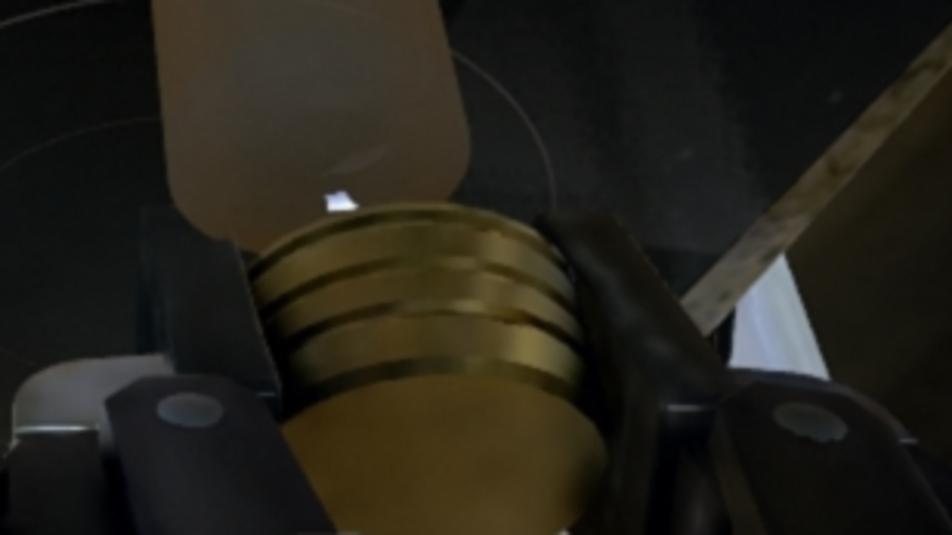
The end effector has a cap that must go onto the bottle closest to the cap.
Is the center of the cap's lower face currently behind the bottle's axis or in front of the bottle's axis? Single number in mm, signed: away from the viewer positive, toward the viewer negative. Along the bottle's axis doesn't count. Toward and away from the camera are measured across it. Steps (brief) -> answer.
Leading end at (394, 320), bottle at (318, 166)
Gap along the axis ≈ 5.3 mm
Pushed straight on, it lands at (385, 271)
Its miss has a component of 114.4 px away from the viewer
Scale that way ≈ 7.08 px/mm
Offset = 114.4 / 7.08 = 16.2 mm
Answer: 16.2

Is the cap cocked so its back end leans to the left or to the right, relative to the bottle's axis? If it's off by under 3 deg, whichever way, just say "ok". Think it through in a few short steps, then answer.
Leading end at (394, 320)
10 mm back along its center line: (410, 416)
If it were straight, that would be at (413, 420)
The difference has a component of 1.6 px to the left
At about 12.27 px/mm, that's 1.6 / 12.27 = 0.1 mm
Its back end leans asin(0.1 / 10) = 1° that way, so its leading end points to the right
Answer: ok

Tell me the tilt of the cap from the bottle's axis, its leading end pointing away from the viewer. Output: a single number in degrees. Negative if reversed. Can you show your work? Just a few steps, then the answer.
Leading end at (394, 320)
10 mm back along its center line: (410, 416)
If it were straight, that would be at (413, 420)
The difference has a component of 4.4 px toward the viewer
At about 6.29 px/mm, that's 4.4 / 6.29 = 0.7 mm
Its back end leans asin(0.7 / 10) = 4° that way, so its leading end points away from the viewer
Answer: 4
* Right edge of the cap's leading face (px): (577, 294)
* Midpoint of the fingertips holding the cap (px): (367, 307)
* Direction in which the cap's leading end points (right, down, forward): [0.00, -0.71, 0.70]
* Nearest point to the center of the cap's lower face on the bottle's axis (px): (326, 216)
